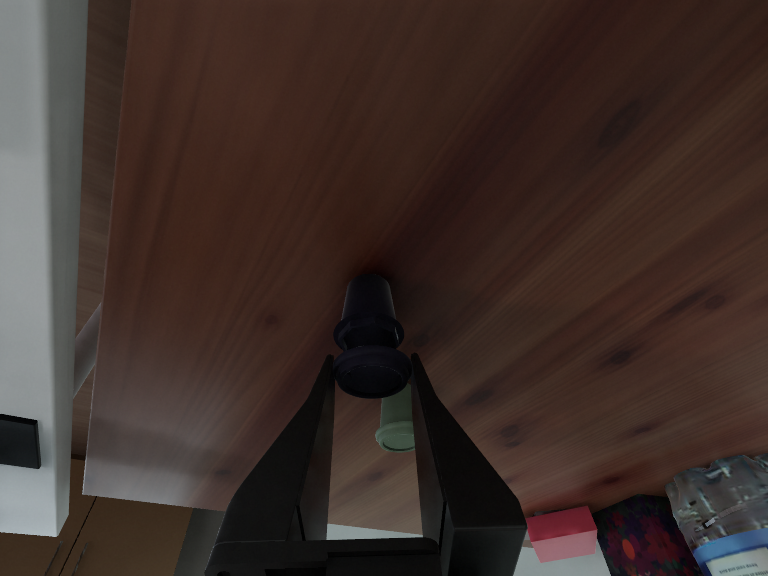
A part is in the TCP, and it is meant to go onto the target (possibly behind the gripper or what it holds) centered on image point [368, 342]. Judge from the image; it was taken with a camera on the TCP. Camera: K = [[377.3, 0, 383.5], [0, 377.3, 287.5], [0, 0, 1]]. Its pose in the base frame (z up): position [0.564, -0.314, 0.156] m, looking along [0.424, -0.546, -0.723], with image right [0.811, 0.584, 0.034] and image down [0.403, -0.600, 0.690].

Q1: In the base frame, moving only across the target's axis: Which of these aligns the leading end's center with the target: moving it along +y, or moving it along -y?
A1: -y

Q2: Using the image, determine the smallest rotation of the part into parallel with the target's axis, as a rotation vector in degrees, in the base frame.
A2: [-3, -1, 0]

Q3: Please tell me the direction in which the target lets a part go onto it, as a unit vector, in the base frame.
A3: [0.00, 0.00, -1.00]

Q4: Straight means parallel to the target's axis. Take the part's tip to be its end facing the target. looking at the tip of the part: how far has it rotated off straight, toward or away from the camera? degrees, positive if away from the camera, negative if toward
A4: -2.8°

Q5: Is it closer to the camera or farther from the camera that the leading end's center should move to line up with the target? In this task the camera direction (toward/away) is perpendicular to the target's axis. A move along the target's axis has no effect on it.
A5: farther

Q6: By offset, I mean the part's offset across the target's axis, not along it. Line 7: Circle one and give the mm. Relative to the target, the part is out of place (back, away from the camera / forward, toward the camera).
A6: Forward, toward the camera, 5.1 mm
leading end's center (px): [372, 368]
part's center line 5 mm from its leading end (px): [372, 377]
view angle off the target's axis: 51.9 degrees
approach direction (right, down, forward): [-0.03, -0.69, 0.72]
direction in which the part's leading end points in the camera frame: [-0.02, -0.73, 0.69]
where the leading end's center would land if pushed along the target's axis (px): [372, 336]
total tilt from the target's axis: 2.9 degrees
